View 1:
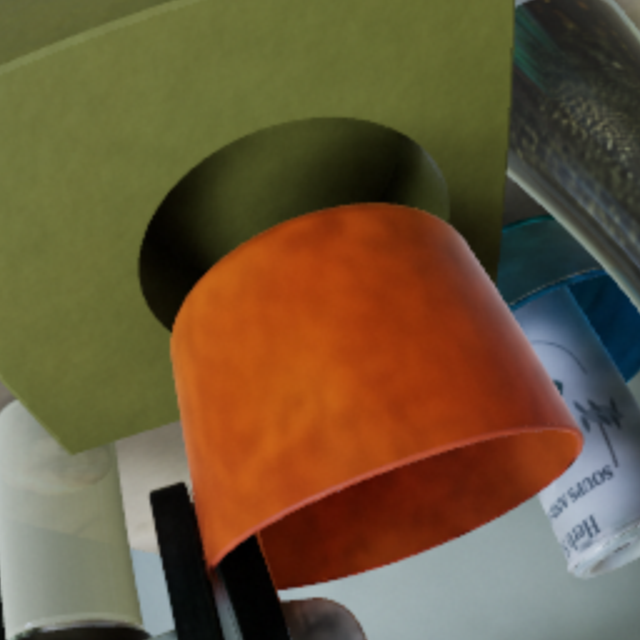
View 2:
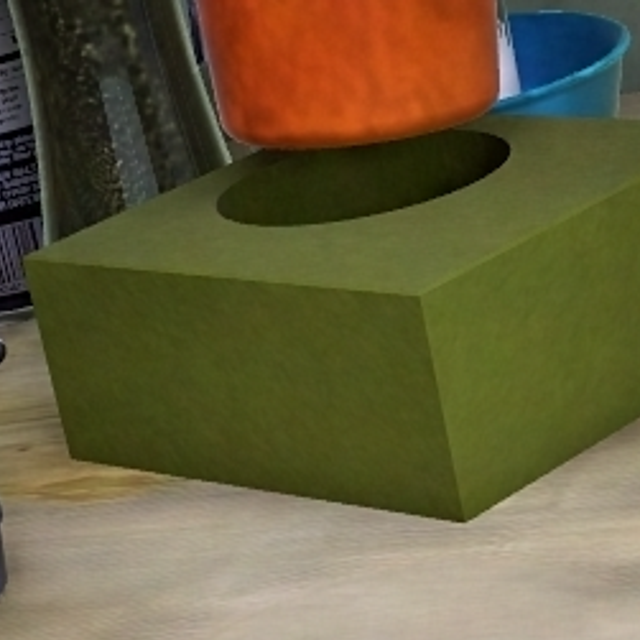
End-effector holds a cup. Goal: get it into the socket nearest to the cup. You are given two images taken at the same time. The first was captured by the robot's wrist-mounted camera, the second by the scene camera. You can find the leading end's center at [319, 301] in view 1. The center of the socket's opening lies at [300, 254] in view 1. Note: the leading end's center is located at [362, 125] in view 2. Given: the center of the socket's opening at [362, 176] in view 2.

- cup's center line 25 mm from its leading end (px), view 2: [349, 19]
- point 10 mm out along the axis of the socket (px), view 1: [314, 286]
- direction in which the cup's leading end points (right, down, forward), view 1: [-0.27, -0.84, 0.47]
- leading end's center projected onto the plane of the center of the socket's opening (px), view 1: [304, 264]
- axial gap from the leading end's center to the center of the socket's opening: 11.5 mm

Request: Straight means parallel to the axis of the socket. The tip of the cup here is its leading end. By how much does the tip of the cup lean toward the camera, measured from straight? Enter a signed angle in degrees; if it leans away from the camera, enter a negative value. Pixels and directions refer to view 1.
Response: 6°
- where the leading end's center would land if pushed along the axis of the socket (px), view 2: [372, 171]
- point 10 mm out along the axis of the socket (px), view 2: [354, 135]
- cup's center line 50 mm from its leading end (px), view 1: [403, 521]

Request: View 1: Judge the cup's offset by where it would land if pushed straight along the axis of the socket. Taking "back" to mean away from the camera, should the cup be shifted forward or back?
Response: forward

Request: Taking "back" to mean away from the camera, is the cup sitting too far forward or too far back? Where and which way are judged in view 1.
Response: too far back
